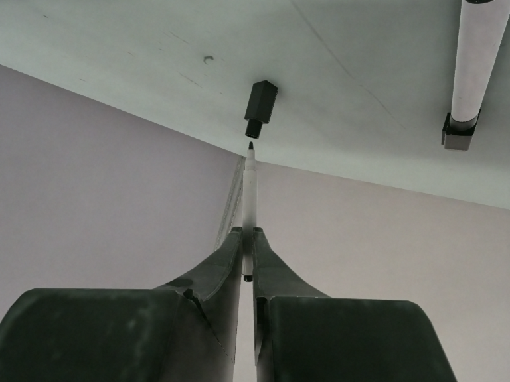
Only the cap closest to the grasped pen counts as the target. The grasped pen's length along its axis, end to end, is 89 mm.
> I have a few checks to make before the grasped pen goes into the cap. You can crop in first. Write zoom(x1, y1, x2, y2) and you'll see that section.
zoom(200, 110, 300, 210)
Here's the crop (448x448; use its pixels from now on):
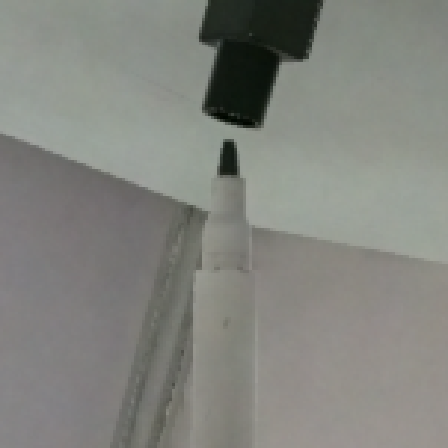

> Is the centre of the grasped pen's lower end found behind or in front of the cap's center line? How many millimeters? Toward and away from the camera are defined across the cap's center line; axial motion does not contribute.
Can't tell exactly from this view: probably between 9.0 mm in front and 1.0 mm behind. A closer look or another angle would help.

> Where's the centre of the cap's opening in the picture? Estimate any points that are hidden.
(231, 118)

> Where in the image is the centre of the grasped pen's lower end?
(229, 140)

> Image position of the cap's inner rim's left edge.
(206, 111)

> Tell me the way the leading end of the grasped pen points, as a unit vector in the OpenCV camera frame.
[0.02, -1.00, -0.06]

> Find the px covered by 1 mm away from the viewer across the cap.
1.3

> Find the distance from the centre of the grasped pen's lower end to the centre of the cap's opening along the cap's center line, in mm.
3.4 mm

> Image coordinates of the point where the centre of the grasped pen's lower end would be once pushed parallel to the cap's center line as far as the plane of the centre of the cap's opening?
(235, 116)

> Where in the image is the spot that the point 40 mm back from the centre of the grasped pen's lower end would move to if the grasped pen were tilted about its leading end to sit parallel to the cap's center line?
(155, 415)

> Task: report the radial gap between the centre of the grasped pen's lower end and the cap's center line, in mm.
2.4 mm
